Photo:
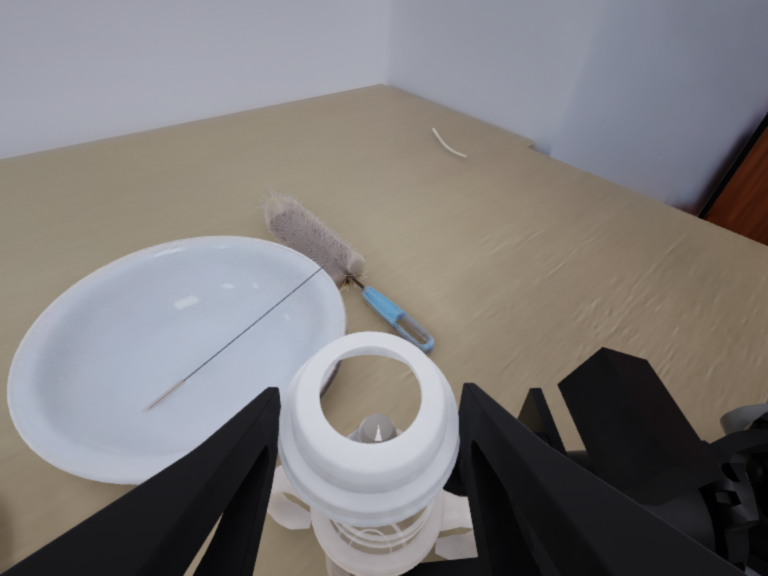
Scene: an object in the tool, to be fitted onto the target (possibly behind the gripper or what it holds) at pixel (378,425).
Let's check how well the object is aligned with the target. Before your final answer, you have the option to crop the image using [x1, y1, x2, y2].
[190, 260, 500, 570]
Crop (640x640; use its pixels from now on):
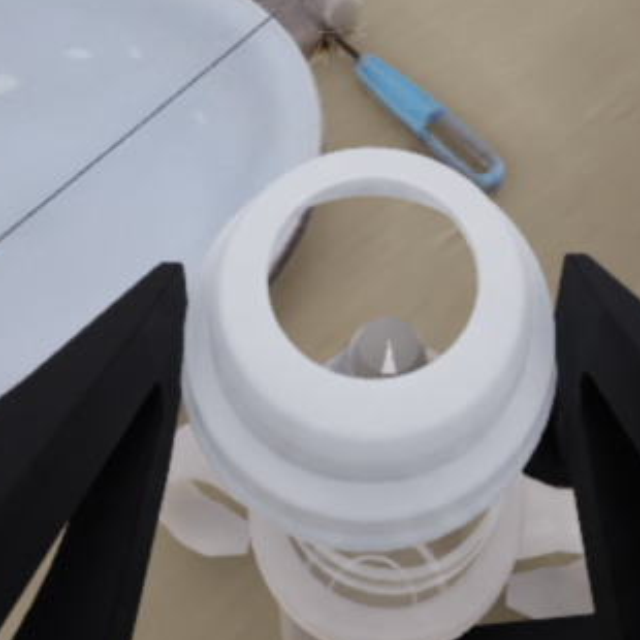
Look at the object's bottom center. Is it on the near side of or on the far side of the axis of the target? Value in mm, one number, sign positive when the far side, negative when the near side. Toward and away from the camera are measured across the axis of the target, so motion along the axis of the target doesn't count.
-5.9
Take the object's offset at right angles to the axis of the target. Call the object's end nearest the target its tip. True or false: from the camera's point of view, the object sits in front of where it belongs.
True
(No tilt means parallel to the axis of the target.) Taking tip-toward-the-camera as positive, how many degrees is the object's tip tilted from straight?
-9 degrees
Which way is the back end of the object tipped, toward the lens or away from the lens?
Toward the lens
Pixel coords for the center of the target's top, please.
[389, 341]
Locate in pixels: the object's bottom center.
[370, 341]
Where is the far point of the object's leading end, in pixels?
[386, 181]
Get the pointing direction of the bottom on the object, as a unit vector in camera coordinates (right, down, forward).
[-0.05, 0.62, 0.78]
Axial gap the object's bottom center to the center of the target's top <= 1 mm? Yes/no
no
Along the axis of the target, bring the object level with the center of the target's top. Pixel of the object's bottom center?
[367, 376]
